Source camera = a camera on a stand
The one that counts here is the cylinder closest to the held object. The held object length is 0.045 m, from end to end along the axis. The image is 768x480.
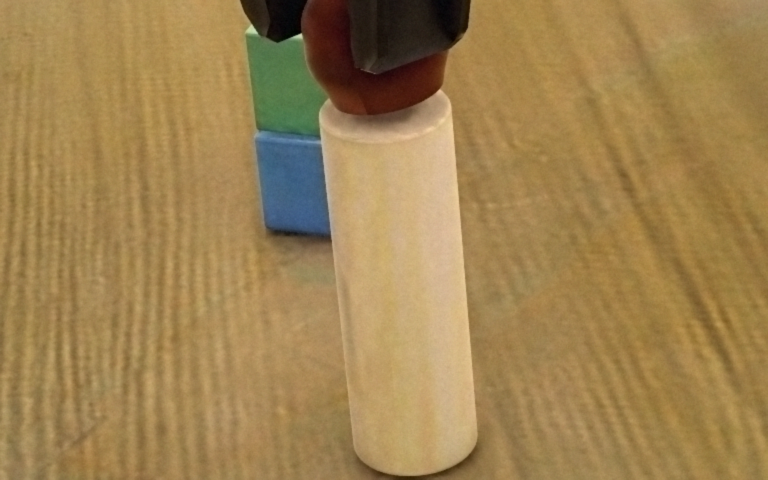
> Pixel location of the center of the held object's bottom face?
(388, 89)
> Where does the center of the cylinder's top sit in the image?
(384, 107)
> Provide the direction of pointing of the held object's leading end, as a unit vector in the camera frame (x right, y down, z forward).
[0.21, 0.88, 0.43]
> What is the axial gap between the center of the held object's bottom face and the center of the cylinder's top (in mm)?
3.5
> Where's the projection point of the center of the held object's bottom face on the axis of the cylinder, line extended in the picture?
(383, 93)
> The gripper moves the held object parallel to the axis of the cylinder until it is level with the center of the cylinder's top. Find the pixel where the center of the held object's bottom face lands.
(389, 104)
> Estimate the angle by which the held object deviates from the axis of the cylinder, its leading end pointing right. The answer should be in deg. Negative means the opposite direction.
7
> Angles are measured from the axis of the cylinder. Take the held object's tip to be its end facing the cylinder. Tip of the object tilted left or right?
Right
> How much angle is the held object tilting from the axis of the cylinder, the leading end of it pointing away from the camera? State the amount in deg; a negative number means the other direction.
-4
